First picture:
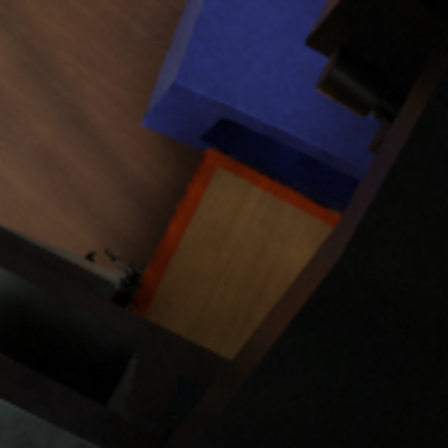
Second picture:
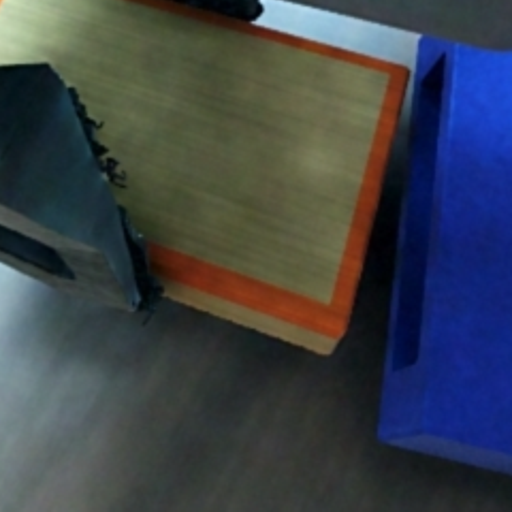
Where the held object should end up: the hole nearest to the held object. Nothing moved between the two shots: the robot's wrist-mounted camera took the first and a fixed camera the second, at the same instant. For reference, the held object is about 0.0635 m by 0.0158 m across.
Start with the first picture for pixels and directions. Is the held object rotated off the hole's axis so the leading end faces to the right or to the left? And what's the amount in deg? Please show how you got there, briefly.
Leading end at (314, 212)
20 mm back along its center line: (283, 281)
If it were straight, that would be at (295, 285)
The difference has a component of 12.4 px to the left
At about 4.03 px/mm, that's 12.4 / 4.03 = 3.1 mm
Its rear end leans asin(3.1 / 20) = 9° that way, so its leading end points to the right
So: Right, 9 deg
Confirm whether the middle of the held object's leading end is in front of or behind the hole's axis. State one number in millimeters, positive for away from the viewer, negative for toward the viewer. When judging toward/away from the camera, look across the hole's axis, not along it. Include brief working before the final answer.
The first picture: leading end at (314, 212), hole at (323, 179)
The second picture: leading end at (373, 205), hole at (419, 207)
Let g be the gap along the axis, d the offset away from the first picture's camera, and s the offset to the right in the first picture
s ≈ -0.1 mm
In the first picture it looks 8.7 mm out along the axis: 0.92 g + 0.4 d = 8.7
In the second picture it looks 1.5 mm across the axis (down is positive): 0.7 d + 0.72 s = 1.5
Solving: g = 8.5 mm, d = 2.2 mm
So: 2.2
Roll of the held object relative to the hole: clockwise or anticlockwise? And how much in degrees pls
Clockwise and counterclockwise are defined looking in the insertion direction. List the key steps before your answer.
Across its leading end, its midline runs from (203, 154) to (416, 269)
Matched to the hole, that would run from (209, 148) to (406, 271)
So it's rolled about 10° anticlockwise
So: Anticlockwise, 10 deg
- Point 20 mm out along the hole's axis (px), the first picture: (305, 251)
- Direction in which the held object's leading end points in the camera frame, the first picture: [0.42, -0.90, 0.11]
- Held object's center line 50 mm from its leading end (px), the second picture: (144, 132)
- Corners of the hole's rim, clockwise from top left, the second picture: (446, 48), (417, 362), (391, 373), (420, 81)
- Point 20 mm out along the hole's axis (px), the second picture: (319, 186)
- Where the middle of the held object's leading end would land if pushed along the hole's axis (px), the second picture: (415, 214)
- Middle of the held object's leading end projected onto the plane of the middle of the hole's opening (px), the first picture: (322, 183)
